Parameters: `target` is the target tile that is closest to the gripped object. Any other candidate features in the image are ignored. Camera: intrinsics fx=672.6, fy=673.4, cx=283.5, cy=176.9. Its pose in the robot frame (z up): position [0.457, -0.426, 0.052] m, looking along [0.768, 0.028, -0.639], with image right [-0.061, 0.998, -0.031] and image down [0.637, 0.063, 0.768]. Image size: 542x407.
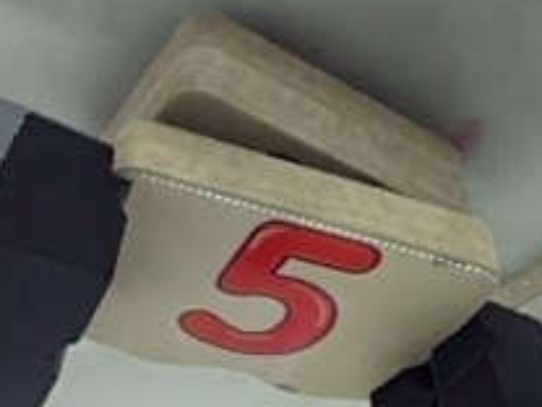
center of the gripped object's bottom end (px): (271, 263)
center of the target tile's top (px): (268, 238)
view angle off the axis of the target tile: 56°
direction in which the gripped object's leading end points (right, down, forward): [0.05, -0.70, 0.71]
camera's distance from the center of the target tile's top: 7.0 cm
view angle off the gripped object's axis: 52°
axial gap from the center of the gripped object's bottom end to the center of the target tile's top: 3.0 mm
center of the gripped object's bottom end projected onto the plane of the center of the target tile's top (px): (272, 238)
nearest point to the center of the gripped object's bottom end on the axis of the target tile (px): (266, 263)
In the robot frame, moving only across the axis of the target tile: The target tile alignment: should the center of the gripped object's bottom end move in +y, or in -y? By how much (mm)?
0.5 mm -y
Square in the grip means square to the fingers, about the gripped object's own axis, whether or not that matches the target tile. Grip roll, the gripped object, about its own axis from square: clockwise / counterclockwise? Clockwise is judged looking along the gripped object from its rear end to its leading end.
counterclockwise
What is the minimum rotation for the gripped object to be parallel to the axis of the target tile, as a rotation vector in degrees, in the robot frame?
[-1, 5, 0]
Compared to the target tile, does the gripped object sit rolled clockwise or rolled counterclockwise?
counterclockwise
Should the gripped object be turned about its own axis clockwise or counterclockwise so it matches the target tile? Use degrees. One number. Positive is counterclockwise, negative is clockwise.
-16
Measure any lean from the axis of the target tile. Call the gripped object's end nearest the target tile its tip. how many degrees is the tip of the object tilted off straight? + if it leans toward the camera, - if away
-5°
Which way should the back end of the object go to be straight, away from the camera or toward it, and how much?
Away from the camera, 5 degrees.
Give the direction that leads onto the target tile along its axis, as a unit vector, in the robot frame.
[0.00, 0.00, -1.00]
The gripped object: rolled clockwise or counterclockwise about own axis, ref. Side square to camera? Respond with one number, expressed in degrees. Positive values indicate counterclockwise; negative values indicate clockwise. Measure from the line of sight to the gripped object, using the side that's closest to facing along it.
-17
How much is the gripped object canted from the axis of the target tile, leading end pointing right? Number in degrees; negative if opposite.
+1
